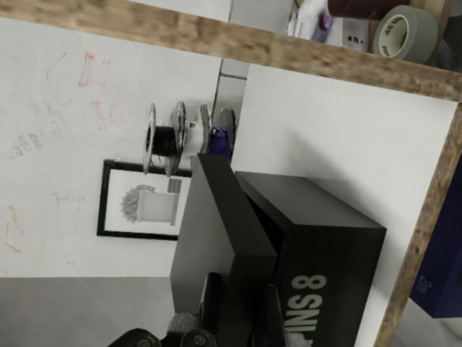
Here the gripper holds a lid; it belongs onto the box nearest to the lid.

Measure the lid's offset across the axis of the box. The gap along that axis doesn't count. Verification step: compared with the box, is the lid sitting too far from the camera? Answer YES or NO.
NO

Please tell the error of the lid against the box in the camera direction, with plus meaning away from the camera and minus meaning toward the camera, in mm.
-20.1 mm

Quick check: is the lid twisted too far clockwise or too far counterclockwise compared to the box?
clockwise

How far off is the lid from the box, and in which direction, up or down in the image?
2.5 mm down

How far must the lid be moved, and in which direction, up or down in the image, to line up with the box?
2.5 mm up

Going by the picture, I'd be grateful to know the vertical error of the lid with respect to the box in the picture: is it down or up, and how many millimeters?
Down, 2.5 mm
